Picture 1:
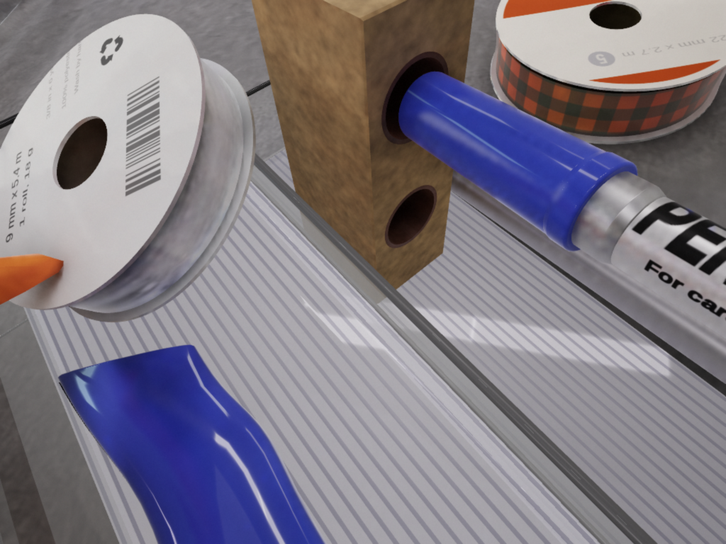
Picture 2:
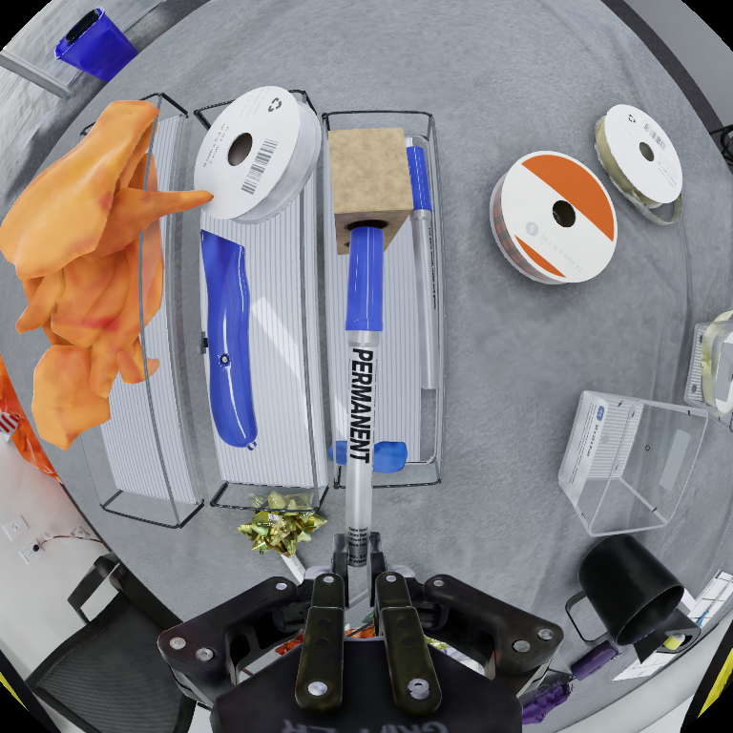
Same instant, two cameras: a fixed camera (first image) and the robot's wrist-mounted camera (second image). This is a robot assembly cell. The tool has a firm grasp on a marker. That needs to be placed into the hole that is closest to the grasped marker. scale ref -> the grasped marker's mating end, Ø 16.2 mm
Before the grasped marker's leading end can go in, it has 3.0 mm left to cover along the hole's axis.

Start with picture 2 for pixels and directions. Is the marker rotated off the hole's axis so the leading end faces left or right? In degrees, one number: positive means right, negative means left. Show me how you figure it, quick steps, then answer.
Leading end at (367, 231)
50 mm back along its center line: (363, 337)
If it were straight, that would be at (376, 337)
The difference has a component of 12.7 px left
At about 2.18 px/mm, that's 12.7 / 2.18 = 5.8 mm
Its rear end leans asin(5.8 / 50) = 7° that way, so its leading end points right
Answer: 7
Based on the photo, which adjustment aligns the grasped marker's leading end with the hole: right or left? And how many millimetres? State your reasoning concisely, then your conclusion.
Leading end at (367, 231), hole at (367, 225)
Gap along the axis ≈ 3.0 mm
Pushed straight in, it lands at (366, 225)
Its miss has a component of 0.5 px left
Scale that way ≈ 2.14 px/mm
Offset = 0.5 / 2.14 = 0.2 mm
Answer: right, 0.2 mm
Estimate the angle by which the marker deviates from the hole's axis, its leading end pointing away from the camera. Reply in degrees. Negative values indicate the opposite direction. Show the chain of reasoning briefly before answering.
If it were straight, the marker would be seen about 76° from end-on
It's seen about 70° from end-on
Its rear end leans 76 - 70 = 6° towards the camera, so its leading end points away from the camera
Answer: 6
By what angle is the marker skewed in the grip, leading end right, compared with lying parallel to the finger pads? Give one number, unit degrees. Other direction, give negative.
0
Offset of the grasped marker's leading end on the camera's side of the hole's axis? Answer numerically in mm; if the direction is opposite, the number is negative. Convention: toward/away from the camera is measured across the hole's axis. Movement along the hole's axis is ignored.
0.1
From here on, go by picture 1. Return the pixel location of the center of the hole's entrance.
(416, 100)
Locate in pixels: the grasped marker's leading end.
(424, 105)
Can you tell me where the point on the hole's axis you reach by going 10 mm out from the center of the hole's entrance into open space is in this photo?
(448, 118)
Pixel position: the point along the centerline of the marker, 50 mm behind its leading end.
(616, 218)
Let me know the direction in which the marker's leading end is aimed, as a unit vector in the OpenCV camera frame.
[-0.55, -0.58, 0.60]
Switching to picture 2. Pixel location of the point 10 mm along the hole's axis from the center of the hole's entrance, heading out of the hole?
(369, 246)
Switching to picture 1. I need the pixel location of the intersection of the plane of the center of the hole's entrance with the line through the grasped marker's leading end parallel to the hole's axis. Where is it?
(415, 100)
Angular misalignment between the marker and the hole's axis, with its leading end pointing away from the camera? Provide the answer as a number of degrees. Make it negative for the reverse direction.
9
